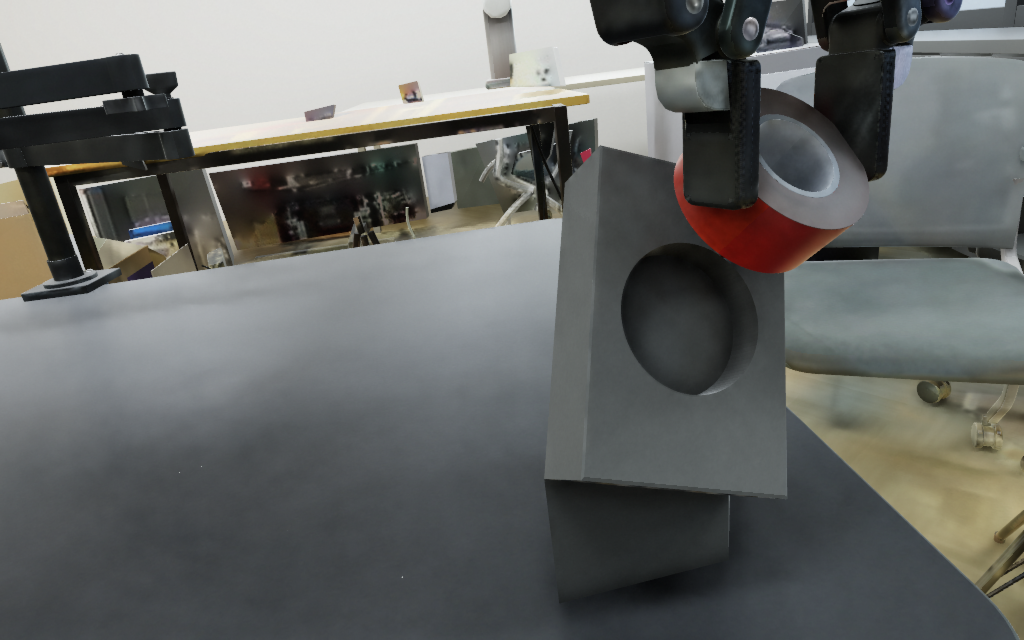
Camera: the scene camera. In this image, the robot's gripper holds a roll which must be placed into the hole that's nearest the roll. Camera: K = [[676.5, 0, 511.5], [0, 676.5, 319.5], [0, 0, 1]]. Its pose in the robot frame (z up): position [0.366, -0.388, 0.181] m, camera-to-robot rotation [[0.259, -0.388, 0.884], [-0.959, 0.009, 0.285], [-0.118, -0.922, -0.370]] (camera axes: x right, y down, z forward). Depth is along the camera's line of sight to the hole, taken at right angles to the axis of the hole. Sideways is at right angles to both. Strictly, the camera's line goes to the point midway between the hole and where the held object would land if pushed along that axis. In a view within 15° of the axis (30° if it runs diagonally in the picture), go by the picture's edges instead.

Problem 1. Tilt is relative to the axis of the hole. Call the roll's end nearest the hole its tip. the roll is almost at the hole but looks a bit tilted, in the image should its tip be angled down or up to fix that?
its tip should be angled up.
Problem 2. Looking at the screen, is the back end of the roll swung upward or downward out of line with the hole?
upward
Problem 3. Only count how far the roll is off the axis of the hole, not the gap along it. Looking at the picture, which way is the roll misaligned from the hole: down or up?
Up
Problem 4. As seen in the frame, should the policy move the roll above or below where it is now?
Below
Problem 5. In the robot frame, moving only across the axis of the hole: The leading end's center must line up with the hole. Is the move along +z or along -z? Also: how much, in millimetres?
-z, 24.7 mm
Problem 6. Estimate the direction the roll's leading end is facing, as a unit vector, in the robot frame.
[0.48, 0.55, -0.68]
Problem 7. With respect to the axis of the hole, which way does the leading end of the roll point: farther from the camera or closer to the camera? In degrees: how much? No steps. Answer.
closer, 9 degrees
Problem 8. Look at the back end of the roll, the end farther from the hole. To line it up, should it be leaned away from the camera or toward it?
Toward it
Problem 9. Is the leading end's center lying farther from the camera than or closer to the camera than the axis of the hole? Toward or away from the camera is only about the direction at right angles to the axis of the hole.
farther
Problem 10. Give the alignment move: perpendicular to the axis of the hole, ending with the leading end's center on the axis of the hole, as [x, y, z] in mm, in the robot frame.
[-21.2, 3.4, -24.7]
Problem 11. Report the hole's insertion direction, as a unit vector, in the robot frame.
[0.67, 0.55, -0.50]
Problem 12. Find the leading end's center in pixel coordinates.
(744, 204)
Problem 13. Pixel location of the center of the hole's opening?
(691, 317)
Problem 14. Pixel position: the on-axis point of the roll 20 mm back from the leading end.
(785, 164)
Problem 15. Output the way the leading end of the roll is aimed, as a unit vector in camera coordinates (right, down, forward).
[-0.32, 0.45, 0.84]
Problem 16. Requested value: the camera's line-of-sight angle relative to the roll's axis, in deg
53 degrees
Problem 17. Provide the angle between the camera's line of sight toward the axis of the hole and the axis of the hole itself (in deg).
34 degrees
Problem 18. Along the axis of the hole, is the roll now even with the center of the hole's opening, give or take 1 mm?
no
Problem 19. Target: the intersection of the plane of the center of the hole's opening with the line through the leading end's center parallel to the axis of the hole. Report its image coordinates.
(701, 229)
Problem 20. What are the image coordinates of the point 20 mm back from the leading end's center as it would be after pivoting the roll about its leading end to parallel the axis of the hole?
(786, 179)
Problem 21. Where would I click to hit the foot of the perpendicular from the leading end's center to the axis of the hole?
(735, 300)
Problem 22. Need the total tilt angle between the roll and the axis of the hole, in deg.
15 degrees
